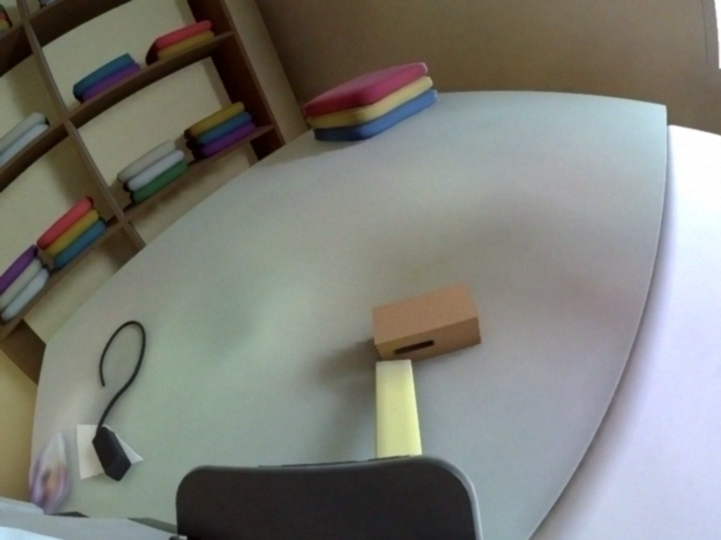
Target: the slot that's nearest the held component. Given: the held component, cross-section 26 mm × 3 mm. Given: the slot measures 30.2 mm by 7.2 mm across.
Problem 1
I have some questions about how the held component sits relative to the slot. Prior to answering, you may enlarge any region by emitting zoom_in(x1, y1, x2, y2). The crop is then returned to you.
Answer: zoom_in(300, 320, 490, 510)
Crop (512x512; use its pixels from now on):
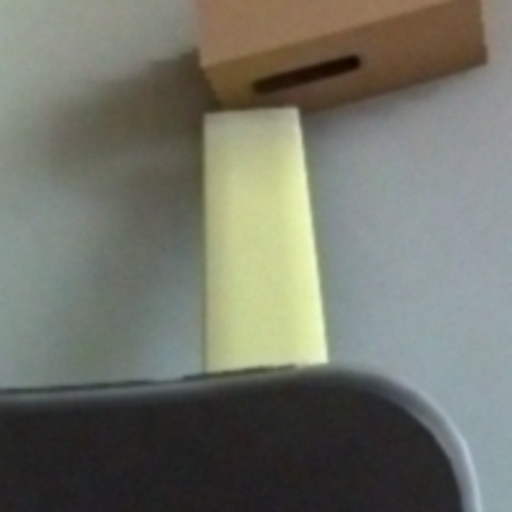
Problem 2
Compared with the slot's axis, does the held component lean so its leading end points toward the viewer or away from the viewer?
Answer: Away
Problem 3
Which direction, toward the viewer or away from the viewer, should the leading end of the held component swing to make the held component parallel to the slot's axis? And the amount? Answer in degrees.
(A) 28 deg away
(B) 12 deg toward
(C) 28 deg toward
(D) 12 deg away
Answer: B
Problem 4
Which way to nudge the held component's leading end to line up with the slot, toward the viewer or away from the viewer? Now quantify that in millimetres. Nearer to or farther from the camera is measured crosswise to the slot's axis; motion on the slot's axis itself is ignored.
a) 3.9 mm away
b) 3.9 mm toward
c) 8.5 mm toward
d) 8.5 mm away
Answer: c
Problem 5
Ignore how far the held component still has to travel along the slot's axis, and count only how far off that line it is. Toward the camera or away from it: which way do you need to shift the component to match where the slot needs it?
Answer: Toward
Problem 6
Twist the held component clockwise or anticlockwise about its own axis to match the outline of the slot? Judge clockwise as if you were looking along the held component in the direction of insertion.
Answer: Anticlockwise
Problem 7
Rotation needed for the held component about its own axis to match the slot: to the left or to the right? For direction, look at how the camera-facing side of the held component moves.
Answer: Left
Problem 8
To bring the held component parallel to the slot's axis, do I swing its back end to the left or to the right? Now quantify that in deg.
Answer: 2 deg right
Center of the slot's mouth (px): [306, 75]
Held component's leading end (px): [250, 114]
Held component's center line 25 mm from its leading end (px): [254, 179]
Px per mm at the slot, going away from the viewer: 2.3
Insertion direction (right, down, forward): [-0.03, -0.61, 0.79]
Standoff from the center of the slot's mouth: 3.9 mm
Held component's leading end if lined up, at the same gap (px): [308, 86]
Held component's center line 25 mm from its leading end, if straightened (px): [259, 190]
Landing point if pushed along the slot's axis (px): [248, 103]
